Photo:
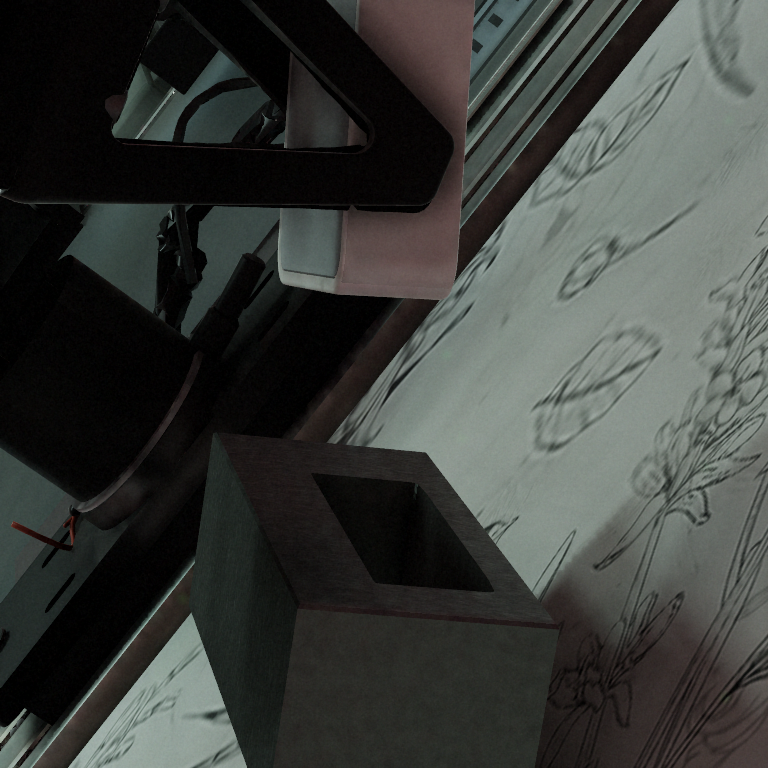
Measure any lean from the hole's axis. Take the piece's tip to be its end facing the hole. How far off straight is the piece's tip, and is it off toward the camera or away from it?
10°, toward the camera

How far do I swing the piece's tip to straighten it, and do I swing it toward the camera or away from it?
10°, away from the camera

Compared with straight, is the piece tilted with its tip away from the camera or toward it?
It's tilted with its tip toward the camera.

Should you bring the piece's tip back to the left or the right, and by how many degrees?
The left, 6°

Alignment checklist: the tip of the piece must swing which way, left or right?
left

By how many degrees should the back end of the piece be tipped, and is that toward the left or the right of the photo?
6°, toward the right.

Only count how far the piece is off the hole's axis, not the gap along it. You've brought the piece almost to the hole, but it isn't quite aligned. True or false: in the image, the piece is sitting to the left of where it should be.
True

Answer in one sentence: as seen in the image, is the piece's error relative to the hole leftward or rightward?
Its error is leftward.

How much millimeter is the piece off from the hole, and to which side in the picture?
14.6 mm to the left

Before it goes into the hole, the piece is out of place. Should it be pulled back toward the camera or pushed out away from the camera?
Pulled back

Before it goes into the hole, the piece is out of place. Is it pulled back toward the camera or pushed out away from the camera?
Pushed out
